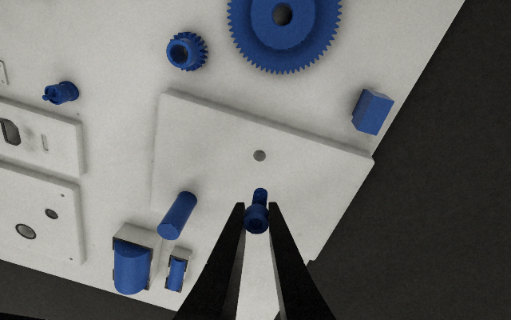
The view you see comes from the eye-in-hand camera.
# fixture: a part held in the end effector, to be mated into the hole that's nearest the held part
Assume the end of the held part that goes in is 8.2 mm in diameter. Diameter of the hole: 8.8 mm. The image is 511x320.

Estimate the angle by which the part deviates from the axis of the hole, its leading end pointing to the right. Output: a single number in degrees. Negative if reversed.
-1

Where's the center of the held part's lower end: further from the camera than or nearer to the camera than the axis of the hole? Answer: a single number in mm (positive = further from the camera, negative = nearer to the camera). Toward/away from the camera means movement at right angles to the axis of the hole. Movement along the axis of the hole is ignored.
5.2

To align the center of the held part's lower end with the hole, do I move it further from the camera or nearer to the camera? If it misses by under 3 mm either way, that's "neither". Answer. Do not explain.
Nearer
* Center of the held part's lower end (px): (260, 193)
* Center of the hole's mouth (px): (259, 155)
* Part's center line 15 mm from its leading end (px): (258, 207)
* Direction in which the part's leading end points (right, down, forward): [0.10, -0.39, 0.92]
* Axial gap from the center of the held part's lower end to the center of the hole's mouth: 35.7 mm
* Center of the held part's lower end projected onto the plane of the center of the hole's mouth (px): (265, 163)
